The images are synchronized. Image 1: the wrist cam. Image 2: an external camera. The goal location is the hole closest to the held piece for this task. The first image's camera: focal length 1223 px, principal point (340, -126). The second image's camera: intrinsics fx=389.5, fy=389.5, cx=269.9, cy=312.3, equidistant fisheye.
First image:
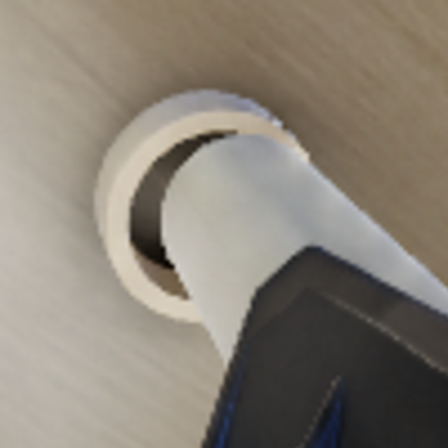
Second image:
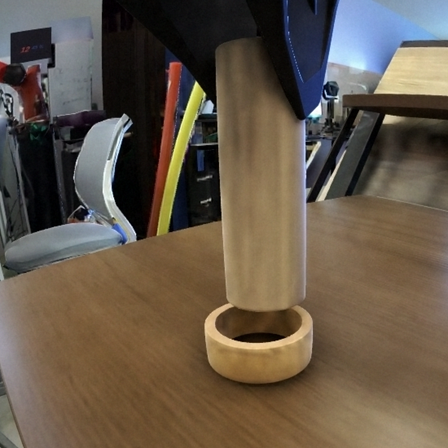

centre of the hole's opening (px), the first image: (215, 216)
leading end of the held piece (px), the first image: (240, 213)
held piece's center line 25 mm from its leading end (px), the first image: (277, 261)
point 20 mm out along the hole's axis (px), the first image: (242, 257)
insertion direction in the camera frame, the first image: [-0.32, -0.09, 0.94]
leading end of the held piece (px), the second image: (266, 296)
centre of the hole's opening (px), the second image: (258, 320)
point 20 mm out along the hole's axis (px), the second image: (256, 270)
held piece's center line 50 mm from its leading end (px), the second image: (261, 159)
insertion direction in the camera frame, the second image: [0.02, 0.89, 0.45]
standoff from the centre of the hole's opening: 8 mm
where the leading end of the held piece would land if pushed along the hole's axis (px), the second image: (266, 316)
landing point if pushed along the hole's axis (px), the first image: (229, 198)

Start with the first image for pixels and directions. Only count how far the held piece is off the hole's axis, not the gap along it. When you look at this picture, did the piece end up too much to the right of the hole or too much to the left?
right

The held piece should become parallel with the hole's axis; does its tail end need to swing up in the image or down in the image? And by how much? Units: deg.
down, 2°

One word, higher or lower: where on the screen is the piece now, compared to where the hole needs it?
higher

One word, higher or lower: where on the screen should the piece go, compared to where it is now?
lower

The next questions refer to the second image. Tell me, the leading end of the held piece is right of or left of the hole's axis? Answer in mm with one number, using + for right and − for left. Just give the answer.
3

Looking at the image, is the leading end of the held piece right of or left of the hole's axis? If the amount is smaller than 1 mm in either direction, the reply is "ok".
right

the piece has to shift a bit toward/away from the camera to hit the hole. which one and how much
toward, 3 mm

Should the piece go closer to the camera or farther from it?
Closer
